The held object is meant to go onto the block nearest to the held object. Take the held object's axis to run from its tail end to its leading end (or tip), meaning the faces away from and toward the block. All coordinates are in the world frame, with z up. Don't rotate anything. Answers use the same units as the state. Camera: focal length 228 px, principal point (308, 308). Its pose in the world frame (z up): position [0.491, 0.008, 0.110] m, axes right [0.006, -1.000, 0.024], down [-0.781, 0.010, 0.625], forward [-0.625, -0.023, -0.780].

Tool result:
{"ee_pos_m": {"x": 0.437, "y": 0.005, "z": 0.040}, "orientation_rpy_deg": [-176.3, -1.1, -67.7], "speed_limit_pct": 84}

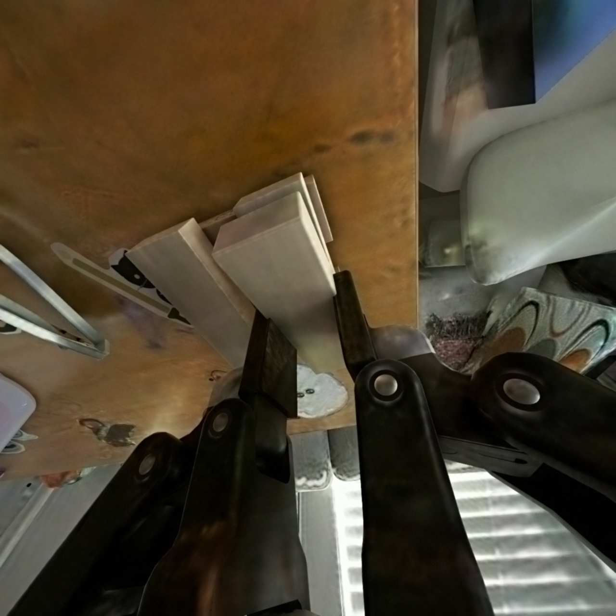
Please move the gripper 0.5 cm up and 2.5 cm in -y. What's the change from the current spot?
{"x": 0.000, "y": -0.025, "z": 0.005}
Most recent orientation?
[-176.3, -1.1, -67.7]
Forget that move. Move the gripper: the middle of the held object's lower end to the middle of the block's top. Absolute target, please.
{"x": 0.436, "y": 0.006, "z": 0.033}
